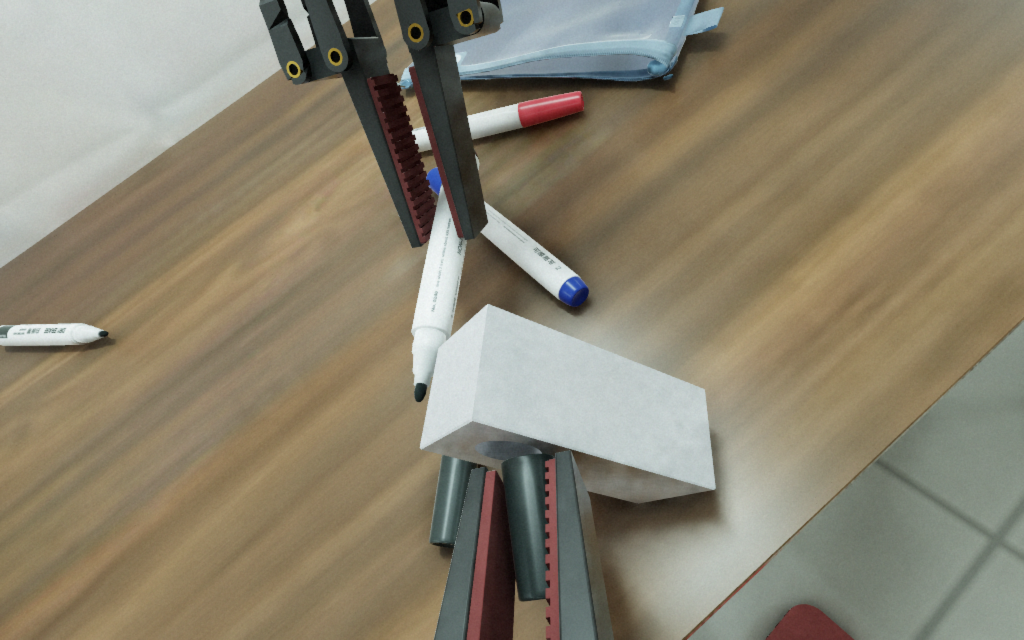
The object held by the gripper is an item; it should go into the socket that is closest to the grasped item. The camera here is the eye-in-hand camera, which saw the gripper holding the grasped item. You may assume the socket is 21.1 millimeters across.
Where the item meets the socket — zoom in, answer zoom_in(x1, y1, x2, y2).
zoom_in(410, 380, 620, 590)
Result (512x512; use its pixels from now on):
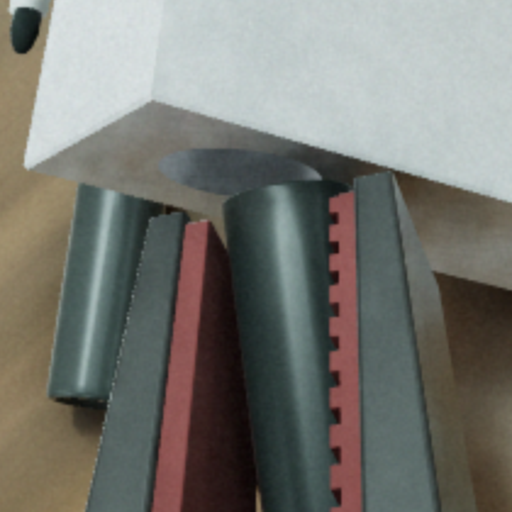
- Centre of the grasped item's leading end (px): [287, 196]
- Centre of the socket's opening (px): [240, 174]
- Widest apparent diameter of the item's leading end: 133 px
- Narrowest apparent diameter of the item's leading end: 30 px
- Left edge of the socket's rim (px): [158, 166]
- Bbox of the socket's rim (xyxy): [158, 147, 321, 198]
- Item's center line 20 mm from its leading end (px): [309, 364]
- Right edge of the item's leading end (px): [352, 188]
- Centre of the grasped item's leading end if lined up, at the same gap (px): [238, 192]
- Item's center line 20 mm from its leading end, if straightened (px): [274, 364]
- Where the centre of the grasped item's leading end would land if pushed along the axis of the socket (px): [288, 177]
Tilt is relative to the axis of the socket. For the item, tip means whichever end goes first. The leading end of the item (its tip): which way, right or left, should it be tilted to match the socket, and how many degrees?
Right, 12°
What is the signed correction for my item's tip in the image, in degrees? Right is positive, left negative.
12°
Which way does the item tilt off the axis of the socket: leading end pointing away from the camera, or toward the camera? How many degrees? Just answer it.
2° toward
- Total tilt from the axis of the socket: 12°
